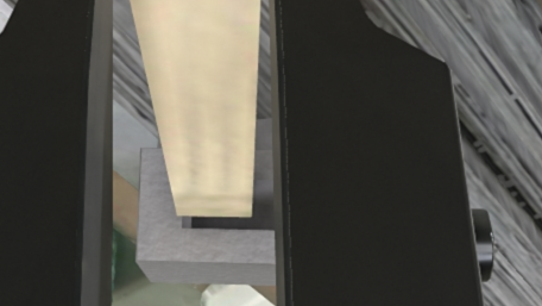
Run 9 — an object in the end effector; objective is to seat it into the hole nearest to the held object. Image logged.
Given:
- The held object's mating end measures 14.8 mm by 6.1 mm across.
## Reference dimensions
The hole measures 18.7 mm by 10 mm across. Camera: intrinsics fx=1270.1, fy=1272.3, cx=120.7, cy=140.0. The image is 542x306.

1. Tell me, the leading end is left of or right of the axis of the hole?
left

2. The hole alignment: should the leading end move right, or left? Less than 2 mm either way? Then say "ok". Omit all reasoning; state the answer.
right

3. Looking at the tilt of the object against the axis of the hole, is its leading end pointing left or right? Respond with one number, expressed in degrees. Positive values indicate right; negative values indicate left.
-1

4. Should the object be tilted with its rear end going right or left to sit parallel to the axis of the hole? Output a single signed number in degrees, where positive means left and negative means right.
1

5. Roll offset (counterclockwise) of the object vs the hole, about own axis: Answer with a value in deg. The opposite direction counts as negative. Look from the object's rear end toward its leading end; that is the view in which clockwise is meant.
1

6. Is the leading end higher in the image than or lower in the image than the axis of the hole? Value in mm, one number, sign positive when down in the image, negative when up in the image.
0

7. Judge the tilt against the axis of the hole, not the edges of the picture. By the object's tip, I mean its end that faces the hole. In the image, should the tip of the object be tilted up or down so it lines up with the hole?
up
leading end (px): [215, 201]
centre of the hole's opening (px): [229, 204]
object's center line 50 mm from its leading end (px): [210, 129]
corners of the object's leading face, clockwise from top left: [177, 185], [252, 186], [252, 217], [177, 216]
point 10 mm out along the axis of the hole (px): [228, 194]
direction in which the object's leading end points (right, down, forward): [0.08, 0.27, 0.96]
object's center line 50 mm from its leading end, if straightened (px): [202, 143]
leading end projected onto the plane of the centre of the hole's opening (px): [215, 204]
